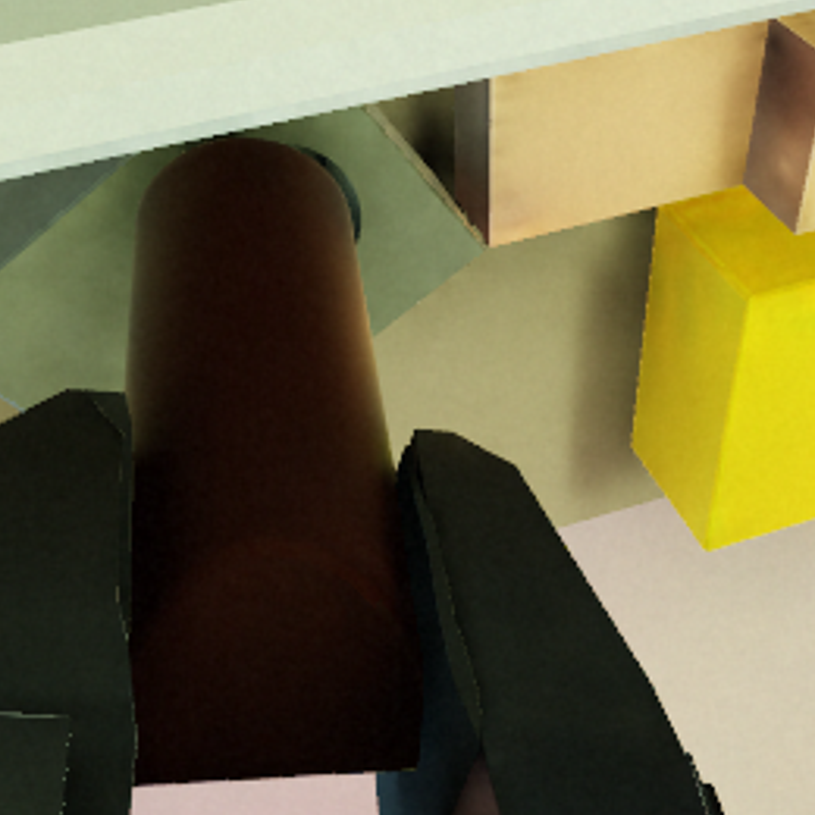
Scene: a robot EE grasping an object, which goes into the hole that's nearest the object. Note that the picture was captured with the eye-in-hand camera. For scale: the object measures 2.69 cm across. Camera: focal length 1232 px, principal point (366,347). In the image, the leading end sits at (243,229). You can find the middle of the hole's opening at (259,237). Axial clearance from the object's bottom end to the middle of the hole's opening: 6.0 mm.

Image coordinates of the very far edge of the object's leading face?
(278,308)
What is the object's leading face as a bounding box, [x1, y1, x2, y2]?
[134, 134, 350, 313]
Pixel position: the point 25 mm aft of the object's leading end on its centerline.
(250,357)
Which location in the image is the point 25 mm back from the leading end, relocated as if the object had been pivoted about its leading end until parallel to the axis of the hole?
(297,350)
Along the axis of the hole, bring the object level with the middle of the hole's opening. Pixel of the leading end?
(232,204)
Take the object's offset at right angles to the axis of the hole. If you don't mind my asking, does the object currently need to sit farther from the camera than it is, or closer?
farther
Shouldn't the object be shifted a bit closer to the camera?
No
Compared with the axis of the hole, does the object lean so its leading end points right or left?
right
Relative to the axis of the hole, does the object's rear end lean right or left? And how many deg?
11° left
